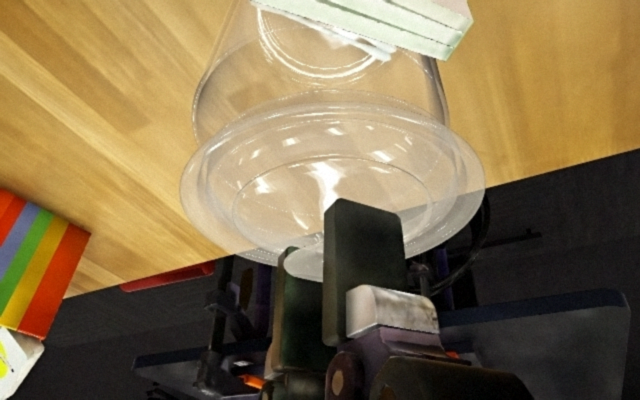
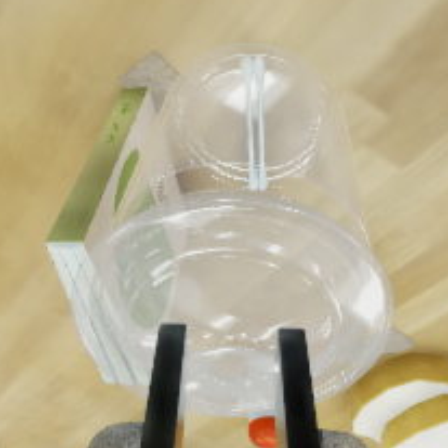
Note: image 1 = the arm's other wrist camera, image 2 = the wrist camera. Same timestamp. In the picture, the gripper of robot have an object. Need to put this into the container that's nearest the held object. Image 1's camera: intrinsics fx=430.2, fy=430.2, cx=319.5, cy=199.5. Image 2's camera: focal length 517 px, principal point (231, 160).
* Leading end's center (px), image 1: (330, 182)
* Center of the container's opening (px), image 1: (319, 142)
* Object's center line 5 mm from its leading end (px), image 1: (331, 194)
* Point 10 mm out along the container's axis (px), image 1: (318, 163)
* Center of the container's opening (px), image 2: (238, 264)
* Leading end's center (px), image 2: (232, 296)
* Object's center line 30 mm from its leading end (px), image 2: (230, 383)
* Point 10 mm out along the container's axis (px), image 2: (236, 287)
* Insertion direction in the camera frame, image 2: [0.09, -0.61, 0.78]
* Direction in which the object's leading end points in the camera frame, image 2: [0.02, -0.54, 0.84]
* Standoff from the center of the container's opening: 17.0 mm
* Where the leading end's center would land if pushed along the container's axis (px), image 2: (237, 254)
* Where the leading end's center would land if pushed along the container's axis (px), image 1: (332, 146)
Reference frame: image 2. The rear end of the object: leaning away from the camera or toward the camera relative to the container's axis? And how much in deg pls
Toward, 6°
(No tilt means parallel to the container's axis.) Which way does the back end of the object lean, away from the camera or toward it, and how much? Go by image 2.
Toward the camera, 6 degrees.
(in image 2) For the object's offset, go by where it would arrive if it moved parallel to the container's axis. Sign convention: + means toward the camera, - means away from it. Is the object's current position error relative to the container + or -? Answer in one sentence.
The error is +.
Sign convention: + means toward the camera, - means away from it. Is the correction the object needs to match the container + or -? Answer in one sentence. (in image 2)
The correction is -.
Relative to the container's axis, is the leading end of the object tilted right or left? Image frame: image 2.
Left
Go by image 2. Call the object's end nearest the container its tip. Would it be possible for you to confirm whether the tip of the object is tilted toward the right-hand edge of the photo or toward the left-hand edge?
It is tilted toward the left-hand edge.
